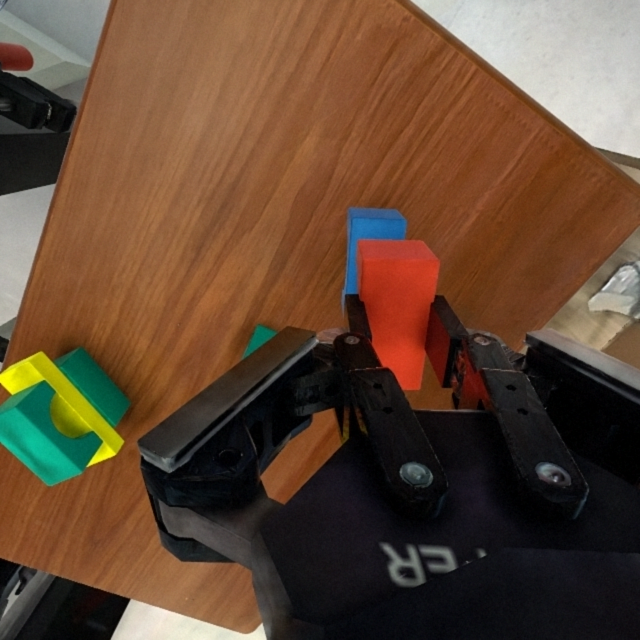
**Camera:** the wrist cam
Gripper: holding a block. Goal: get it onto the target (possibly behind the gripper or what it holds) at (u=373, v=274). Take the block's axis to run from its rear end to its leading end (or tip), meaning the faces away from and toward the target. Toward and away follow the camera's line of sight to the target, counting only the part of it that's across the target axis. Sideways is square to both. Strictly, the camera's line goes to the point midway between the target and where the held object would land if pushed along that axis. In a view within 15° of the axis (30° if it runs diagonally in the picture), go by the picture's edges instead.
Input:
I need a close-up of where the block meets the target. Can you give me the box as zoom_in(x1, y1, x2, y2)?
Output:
zoom_in(270, 170, 500, 400)
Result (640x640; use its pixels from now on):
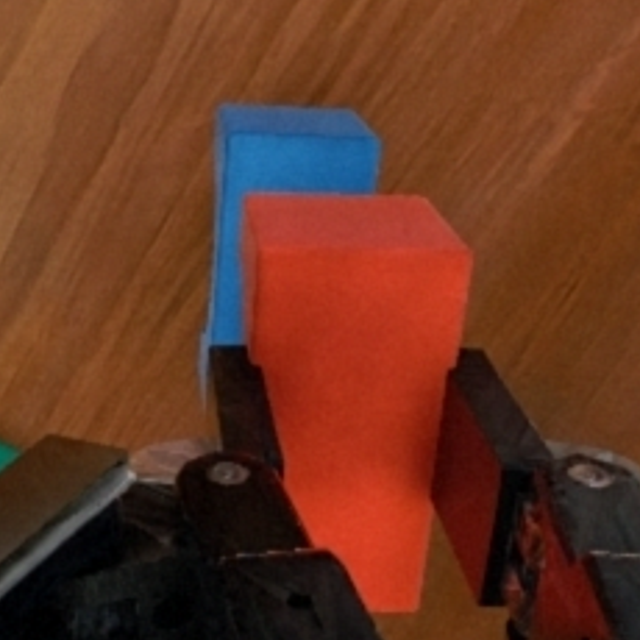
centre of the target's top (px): (289, 291)
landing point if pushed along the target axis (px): (294, 303)
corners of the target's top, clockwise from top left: (226, 132), (384, 138), (345, 432), (205, 427)
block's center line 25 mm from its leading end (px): (340, 432)
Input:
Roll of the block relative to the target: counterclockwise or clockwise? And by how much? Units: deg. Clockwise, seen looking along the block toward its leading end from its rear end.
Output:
counterclockwise, 1°
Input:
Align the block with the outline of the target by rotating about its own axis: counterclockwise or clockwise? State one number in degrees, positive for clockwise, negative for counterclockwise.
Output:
1
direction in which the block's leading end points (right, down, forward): [0.01, -0.44, 0.90]
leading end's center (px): (317, 366)
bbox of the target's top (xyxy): [205, 132, 384, 432]
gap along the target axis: 31.0 mm
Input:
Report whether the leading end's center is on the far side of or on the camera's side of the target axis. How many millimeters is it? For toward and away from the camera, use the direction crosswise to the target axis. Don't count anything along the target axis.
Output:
far side, 2.6 mm
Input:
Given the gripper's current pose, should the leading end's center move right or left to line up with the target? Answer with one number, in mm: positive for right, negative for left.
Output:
-0.2
